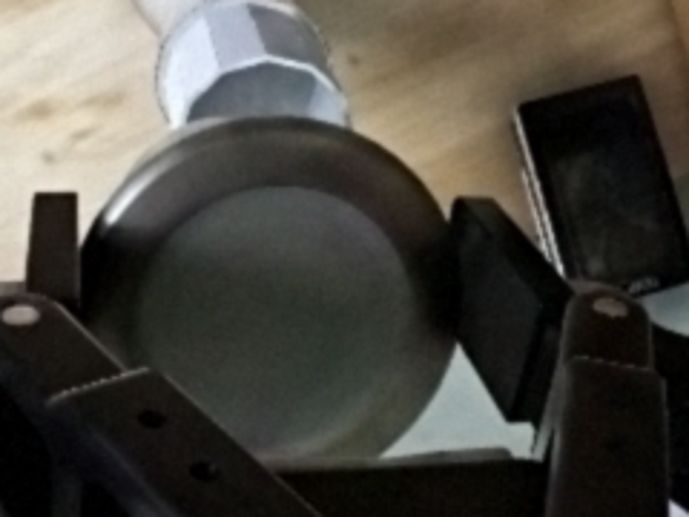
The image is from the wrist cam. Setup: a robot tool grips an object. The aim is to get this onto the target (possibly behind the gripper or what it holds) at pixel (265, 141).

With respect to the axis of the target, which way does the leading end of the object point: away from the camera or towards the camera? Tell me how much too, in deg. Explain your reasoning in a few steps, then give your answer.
Leading end at [223, 226]
50 mm back along its center line: [261, 300]
If it were straight, that would be at [250, 369]
The difference has a component of 58.0 px towards the camera
At about 4.67 px/mm, that's 58.0 / 4.67 = 12.4 mm
Its back end leans asin(12.4 / 50) = 14° that way, so its leading end points away from the camera
=> 14 degrees away

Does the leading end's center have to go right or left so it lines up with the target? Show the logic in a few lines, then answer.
Leading end at [223, 226], target at [265, 141]
Gap along the axis ≈ 22.7 mm
Pushed straight on, it lands at [213, 178]
Its miss has a component of 60.0 px left
Scale that way ≈ 4.29 px/mm
Offset = 60.0 / 4.29 = 14.0 mm
=> Right

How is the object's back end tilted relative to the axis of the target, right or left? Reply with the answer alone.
Right

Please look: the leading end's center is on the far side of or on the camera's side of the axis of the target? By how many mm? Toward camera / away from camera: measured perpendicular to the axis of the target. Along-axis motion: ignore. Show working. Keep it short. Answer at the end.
Leading end at [223, 226], target at [265, 141]
Gap along the axis ≈ 22.7 mm
Pushed straight on, it lands at [213, 178]
Its miss has a component of 22.5 px away from the camera
Scale that way ≈ 3.84 px/mm
Offset = 22.5 / 3.84 = 5.9 mm
=> 5.9 mm to the far side
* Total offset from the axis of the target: 15.2 mm
